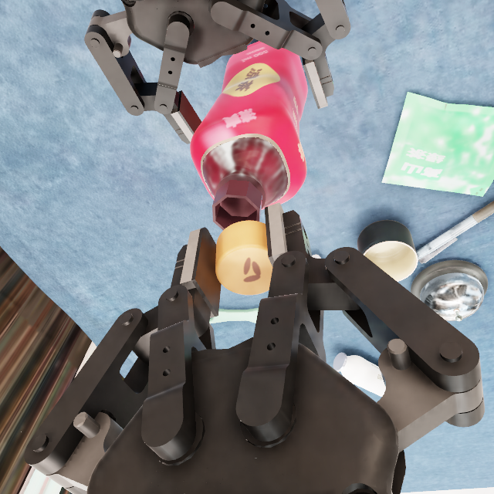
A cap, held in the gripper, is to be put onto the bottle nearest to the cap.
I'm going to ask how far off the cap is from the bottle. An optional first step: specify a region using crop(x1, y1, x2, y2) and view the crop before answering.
crop(150, 150, 310, 310)
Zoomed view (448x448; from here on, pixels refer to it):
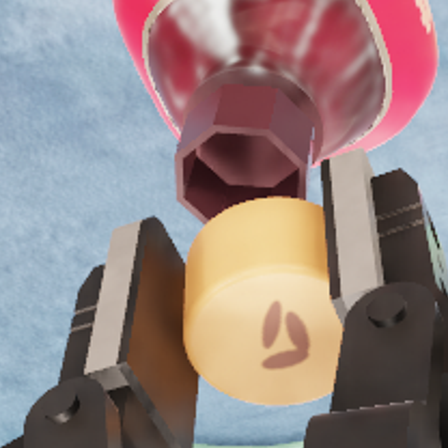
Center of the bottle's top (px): [240, 183]
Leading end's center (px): [276, 269]
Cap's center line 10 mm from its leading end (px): [278, 309]
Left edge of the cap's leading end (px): [186, 258]
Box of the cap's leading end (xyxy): [185, 195, 367, 336]
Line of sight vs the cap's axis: 39°
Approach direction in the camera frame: [0.11, -0.63, 0.77]
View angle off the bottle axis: 36°
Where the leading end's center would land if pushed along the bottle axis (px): [287, 208]
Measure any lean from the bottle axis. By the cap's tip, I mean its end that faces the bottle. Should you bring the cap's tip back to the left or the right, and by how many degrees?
The right, 7°
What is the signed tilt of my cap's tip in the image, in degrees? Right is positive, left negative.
-7°
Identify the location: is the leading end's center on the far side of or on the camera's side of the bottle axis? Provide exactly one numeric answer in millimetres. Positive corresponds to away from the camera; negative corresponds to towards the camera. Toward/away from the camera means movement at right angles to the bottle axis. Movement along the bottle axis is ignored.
3.2
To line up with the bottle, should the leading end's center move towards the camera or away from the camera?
Towards
